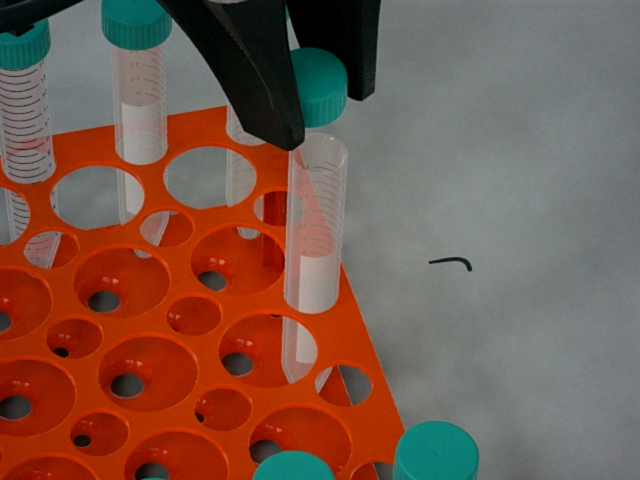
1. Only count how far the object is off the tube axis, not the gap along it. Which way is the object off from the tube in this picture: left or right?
left
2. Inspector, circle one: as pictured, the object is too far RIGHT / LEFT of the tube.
Left
